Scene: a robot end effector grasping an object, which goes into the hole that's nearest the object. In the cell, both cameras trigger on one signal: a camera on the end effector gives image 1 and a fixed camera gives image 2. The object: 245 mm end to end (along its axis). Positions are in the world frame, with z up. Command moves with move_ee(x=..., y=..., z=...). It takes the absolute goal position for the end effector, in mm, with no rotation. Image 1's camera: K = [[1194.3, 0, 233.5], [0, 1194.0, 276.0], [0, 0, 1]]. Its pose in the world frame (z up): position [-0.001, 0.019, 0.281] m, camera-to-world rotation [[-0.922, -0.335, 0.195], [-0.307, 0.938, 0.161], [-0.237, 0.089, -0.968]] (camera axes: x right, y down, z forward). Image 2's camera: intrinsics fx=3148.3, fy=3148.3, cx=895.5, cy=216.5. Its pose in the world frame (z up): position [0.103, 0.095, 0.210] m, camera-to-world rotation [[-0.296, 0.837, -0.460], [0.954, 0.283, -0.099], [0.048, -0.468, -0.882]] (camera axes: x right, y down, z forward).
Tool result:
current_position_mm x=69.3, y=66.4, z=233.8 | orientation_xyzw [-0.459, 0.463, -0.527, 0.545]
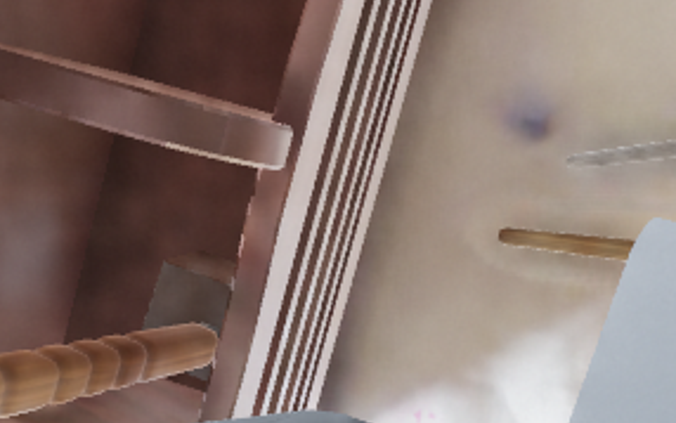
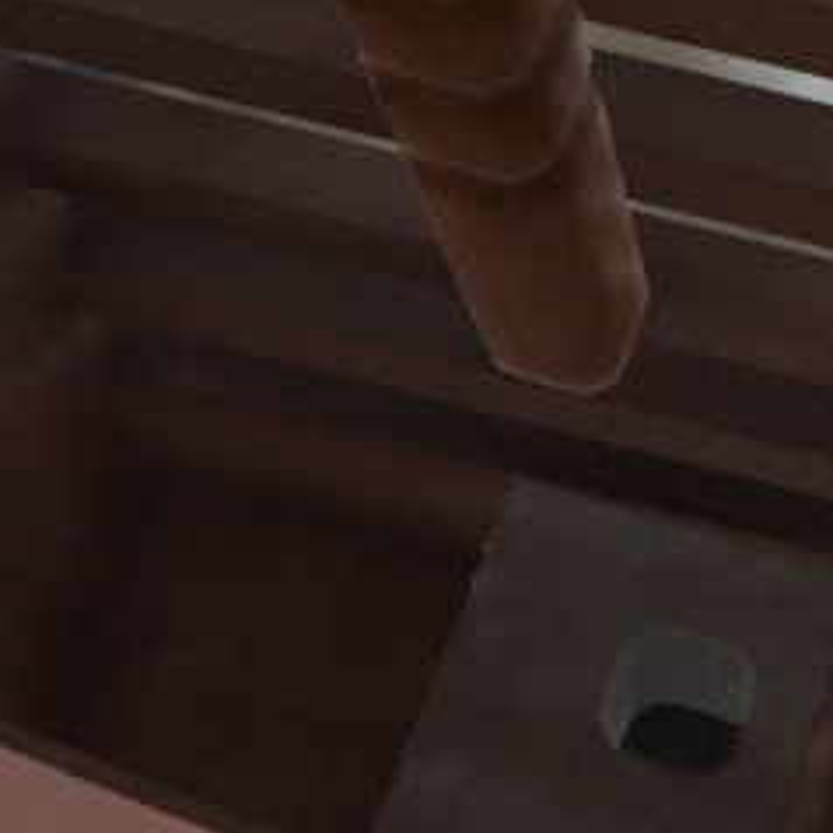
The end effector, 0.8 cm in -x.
move_ee(x=61.3, y=66.4, z=233.8)
